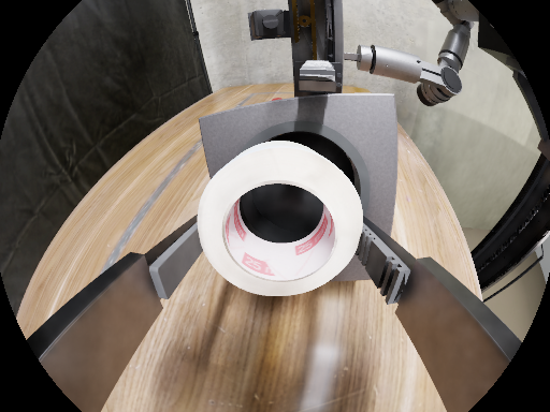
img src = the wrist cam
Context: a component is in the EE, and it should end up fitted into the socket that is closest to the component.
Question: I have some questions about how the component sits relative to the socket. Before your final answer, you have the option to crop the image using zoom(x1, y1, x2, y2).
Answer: zoom(140, 70, 420, 350)
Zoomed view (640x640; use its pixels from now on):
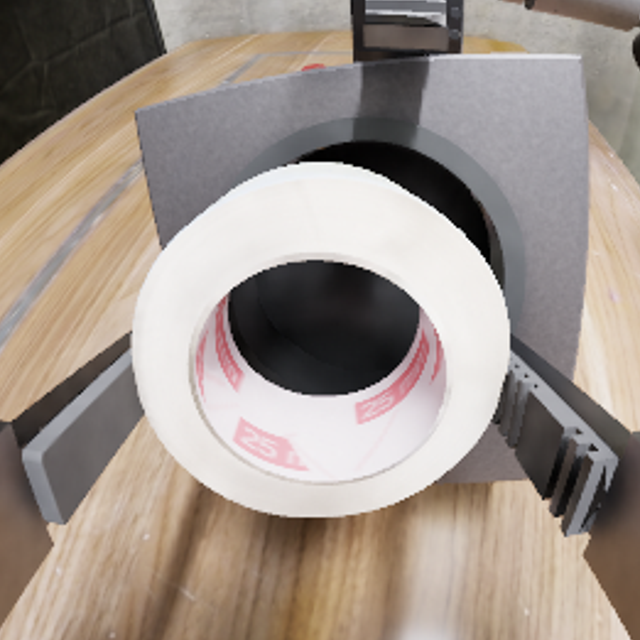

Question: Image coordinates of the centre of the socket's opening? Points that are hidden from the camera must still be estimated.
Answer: (360, 288)

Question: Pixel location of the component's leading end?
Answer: (317, 313)

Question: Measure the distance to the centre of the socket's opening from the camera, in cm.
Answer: 10.4 cm

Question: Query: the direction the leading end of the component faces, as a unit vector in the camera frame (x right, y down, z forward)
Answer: [0.03, -0.40, 0.92]

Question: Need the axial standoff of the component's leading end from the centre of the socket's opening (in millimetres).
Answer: 7.0

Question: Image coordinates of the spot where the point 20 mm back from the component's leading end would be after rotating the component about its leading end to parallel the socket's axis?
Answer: (297, 356)

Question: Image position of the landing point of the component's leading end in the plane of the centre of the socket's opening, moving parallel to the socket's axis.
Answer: (322, 301)

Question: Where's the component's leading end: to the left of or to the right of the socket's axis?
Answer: left

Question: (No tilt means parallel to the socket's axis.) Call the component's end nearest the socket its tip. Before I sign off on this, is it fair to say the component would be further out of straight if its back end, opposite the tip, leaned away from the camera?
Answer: No

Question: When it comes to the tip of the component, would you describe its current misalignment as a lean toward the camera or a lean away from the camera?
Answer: Away

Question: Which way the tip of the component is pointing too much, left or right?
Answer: It points too much to the left.

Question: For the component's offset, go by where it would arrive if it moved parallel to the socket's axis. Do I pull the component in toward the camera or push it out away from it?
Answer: Pull it in toward the camera, 6.6 mm.
